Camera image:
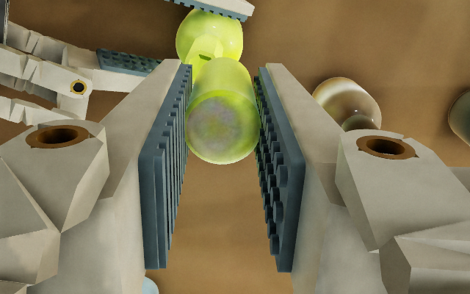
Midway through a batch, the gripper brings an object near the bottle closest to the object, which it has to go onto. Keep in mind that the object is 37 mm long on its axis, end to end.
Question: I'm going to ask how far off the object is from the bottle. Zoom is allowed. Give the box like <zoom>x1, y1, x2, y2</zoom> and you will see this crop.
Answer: <zoom>120, 20, 280, 180</zoom>
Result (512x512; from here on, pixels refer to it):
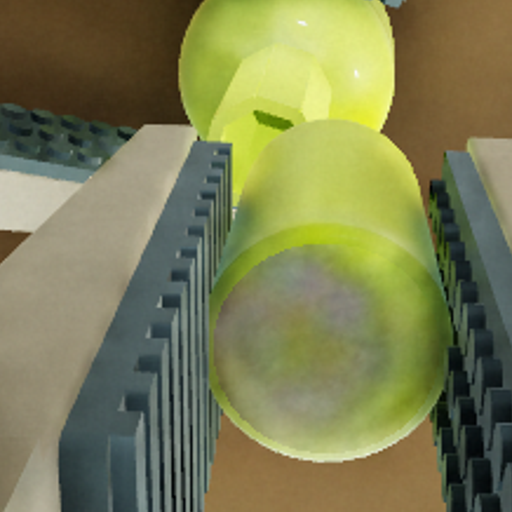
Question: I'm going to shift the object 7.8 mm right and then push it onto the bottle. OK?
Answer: Not yet. That move goes the wrong way. Move the object 7.8 mm left. Then slide it straight on.
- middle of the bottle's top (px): (261, 156)
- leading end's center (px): (331, 205)
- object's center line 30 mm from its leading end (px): (327, 317)
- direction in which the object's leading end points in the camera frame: [-0.02, -0.42, 0.91]
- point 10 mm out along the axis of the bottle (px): (254, 181)
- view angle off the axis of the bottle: 15 degrees
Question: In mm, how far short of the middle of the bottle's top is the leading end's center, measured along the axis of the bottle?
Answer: Unclear when looking along the axis: roughly 11 to 25 mm. A side view would help.
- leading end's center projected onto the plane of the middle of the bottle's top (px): (335, 161)
